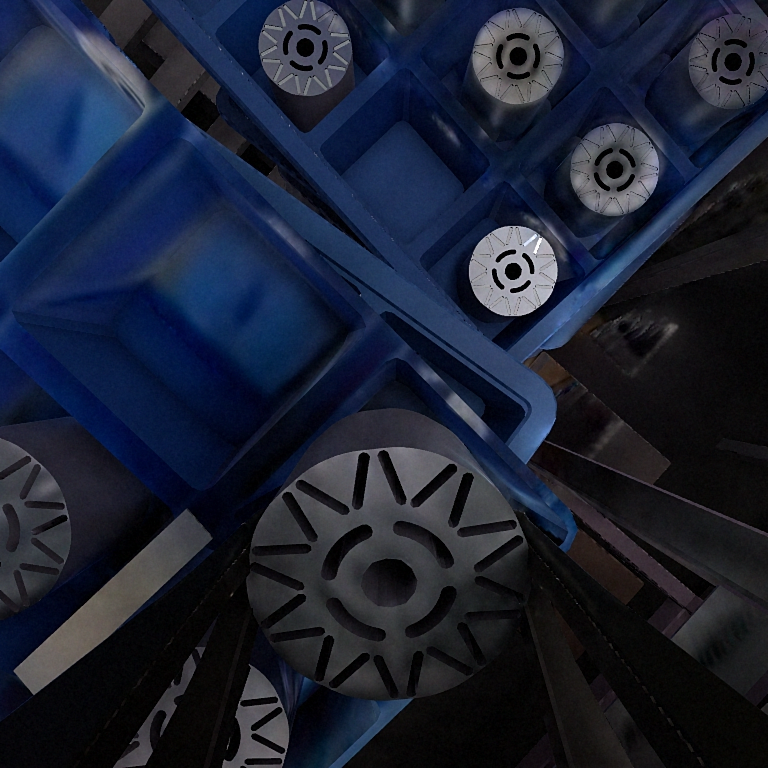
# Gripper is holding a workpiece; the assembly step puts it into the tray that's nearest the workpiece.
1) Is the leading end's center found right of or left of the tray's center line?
left
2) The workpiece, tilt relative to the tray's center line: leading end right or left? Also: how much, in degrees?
1° right
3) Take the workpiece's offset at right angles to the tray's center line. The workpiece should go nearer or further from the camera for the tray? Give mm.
Further, 15.0 mm.
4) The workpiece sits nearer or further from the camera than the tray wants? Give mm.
Nearer, 15.0 mm.
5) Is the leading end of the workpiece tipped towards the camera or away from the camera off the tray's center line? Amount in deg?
6° towards
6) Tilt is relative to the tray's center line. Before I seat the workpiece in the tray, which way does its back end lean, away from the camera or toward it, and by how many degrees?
Away from the camera, by 6 degrees.
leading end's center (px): (387, 499)
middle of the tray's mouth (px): (402, 526)
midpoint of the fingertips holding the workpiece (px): (388, 523)
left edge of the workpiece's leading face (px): (293, 509)
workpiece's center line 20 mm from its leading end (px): (388, 532)
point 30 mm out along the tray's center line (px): (409, 574)
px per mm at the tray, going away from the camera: 2.3
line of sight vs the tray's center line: 28°
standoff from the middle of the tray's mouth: 0.0070 m
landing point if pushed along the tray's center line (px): (386, 492)
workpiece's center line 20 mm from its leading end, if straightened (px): (388, 526)
